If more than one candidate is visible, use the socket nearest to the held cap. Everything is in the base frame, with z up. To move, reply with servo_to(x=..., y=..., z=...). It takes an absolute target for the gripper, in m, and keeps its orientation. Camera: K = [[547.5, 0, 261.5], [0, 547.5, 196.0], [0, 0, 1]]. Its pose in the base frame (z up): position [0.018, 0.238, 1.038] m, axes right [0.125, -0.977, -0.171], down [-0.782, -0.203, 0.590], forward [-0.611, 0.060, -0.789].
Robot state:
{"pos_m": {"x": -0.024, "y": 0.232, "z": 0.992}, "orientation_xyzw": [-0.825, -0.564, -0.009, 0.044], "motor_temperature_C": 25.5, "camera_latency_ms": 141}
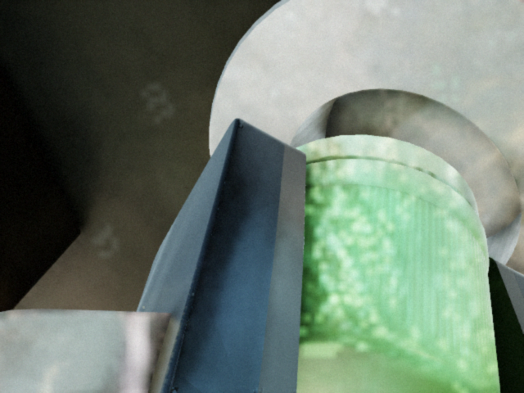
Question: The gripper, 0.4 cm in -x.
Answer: servo_to(x=-0.028, y=0.232, z=0.992)
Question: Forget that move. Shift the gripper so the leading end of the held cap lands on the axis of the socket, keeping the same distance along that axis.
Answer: servo_to(x=-0.027, y=0.231, z=0.992)
